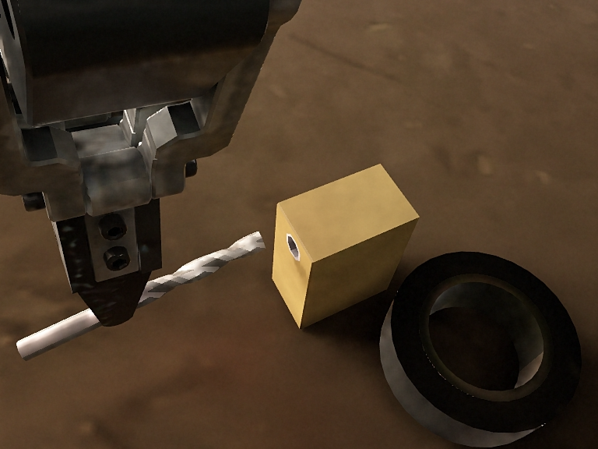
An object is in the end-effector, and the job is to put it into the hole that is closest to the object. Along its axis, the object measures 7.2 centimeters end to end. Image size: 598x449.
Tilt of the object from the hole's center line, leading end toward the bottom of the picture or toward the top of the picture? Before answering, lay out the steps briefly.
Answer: Leading end at [261, 239]
50 mm back along its center line: [99, 314]
If it were straight, that would be at [94, 307]
The difference has a component of 9.0 px toward the bottom of the picture
At about 3.65 px/mm, that's 9.0 / 3.65 = 2.5 mm
Its tail end leans asin(2.5 / 50) = 3° that way, so its leading end points toward the top of the picture
So: up

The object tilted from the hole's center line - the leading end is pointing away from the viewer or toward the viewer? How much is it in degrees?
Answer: 5 degrees toward

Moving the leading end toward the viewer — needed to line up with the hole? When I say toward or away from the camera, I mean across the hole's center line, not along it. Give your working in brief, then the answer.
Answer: Leading end at [261, 239], hole at [293, 247]
Gap along the axis ≈ 6.9 mm
Pushed straight in, it lands at [282, 231]
Its miss has a component of 3.9 px away from the viewer
Scale that way ≈ 0.93 px/mm
Offset = 3.9 / 0.93 = 4.2 mm
So: yes

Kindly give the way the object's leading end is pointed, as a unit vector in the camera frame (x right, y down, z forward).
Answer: [0.88, -0.41, 0.23]

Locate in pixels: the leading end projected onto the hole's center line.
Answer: [271, 255]
